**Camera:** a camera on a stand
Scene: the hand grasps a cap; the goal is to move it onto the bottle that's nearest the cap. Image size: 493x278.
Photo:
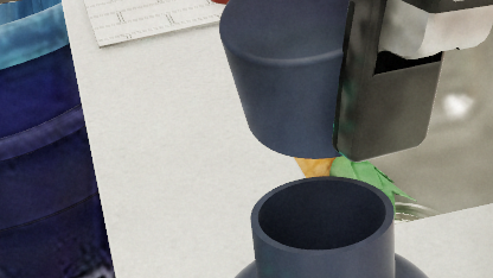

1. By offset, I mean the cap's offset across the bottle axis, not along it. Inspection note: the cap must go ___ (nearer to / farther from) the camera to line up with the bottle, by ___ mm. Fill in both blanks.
Nearer to, 2.3 mm

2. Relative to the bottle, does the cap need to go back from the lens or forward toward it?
Forward toward the lens, 2.3 mm.

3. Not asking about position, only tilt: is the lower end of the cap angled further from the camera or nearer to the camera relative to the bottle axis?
Further

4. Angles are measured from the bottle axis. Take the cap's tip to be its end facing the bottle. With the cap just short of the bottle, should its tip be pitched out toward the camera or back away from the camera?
Out toward the camera

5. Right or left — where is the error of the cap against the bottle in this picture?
Right

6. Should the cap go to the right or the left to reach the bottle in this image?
The left

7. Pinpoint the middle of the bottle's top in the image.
(321, 213)

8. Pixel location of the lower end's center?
(333, 100)

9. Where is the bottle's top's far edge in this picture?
(319, 175)

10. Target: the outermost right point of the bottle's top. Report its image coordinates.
(394, 208)

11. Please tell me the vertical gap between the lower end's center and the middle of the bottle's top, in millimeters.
30.6

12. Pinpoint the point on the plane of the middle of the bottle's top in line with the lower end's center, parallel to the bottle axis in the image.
(338, 207)
